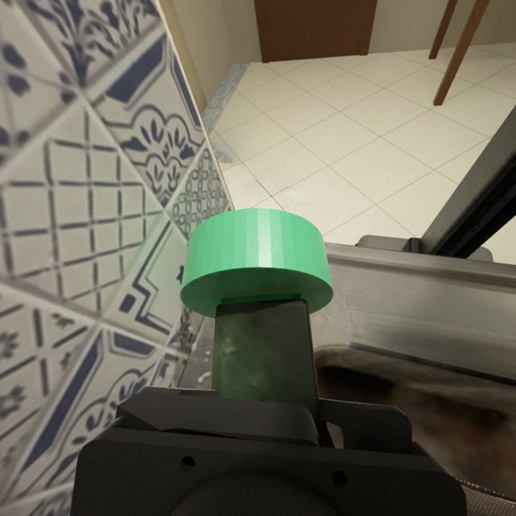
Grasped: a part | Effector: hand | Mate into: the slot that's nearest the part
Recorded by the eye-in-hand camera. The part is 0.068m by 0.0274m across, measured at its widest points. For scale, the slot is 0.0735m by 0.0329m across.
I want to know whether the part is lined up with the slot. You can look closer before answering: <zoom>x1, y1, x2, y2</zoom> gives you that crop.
<zoom>150, 230, 380, 460</zoom>
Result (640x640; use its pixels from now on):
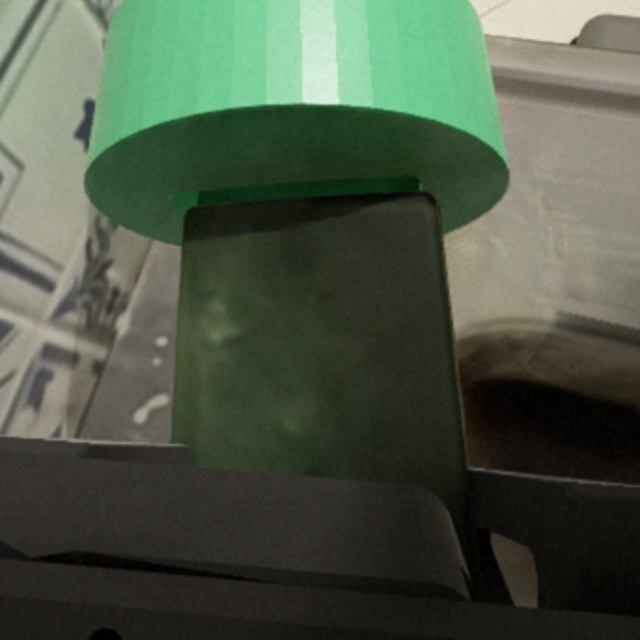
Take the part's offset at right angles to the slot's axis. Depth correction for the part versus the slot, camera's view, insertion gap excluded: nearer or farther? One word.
farther
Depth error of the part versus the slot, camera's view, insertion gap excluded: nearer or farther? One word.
nearer
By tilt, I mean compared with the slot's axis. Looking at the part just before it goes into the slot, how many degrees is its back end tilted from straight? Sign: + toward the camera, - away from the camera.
-4°
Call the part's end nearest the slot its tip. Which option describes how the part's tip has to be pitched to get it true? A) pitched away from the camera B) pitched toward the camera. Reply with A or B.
A
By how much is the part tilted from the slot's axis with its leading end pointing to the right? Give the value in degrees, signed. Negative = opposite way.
0
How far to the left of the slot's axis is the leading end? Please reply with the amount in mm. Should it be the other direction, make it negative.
-4
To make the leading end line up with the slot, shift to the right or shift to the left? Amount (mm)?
Left, 4 mm
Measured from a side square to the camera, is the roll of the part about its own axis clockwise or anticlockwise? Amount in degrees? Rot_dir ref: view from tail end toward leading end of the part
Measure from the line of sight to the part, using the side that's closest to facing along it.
Anticlockwise, 8°
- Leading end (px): (311, 206)
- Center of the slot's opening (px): (297, 202)
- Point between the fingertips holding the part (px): (323, 486)
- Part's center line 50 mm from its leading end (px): (318, 409)
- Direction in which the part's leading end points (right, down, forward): [-0.02, -0.90, 0.44]
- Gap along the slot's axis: 6 mm
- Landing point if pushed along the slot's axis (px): (311, 184)
